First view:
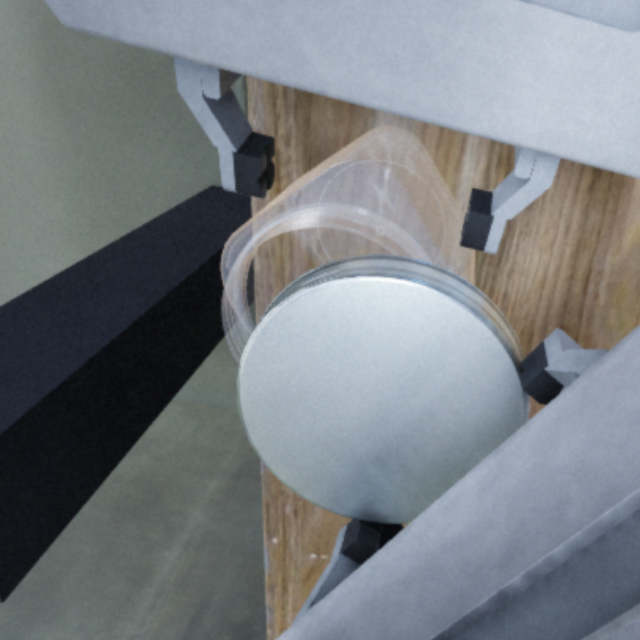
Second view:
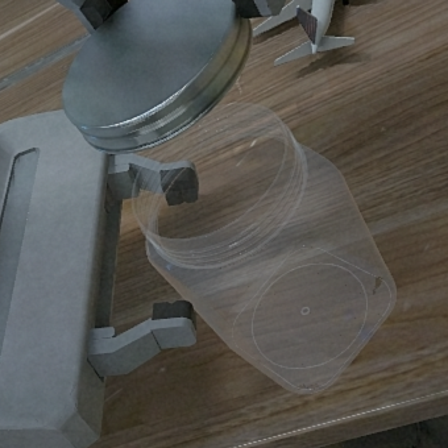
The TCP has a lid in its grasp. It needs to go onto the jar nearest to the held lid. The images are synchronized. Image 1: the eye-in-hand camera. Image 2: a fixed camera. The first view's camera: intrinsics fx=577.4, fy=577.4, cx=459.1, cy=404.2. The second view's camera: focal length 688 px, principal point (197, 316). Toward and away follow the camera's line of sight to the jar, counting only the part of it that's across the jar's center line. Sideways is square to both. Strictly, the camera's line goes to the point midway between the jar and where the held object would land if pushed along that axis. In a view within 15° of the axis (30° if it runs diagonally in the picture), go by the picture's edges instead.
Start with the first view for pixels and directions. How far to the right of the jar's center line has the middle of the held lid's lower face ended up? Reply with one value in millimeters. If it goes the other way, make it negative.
23.8
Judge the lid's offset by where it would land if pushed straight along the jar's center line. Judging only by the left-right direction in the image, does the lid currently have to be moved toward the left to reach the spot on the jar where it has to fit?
Yes
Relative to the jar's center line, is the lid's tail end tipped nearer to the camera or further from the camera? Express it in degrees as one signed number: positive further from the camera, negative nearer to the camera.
-1
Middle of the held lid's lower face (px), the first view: (389, 389)
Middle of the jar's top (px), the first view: (330, 332)
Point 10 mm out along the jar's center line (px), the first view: (324, 345)
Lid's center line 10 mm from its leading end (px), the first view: (385, 407)
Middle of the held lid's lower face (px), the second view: (162, 75)
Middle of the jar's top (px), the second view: (205, 168)
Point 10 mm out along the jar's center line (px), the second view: (195, 153)
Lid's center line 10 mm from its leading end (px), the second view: (149, 57)
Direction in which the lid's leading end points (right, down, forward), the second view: [0.48, 0.48, 0.73]
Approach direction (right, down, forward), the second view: [0.46, 0.49, 0.74]
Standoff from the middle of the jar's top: 34.1 mm
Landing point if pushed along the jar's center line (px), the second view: (199, 131)
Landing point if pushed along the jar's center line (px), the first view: (401, 339)
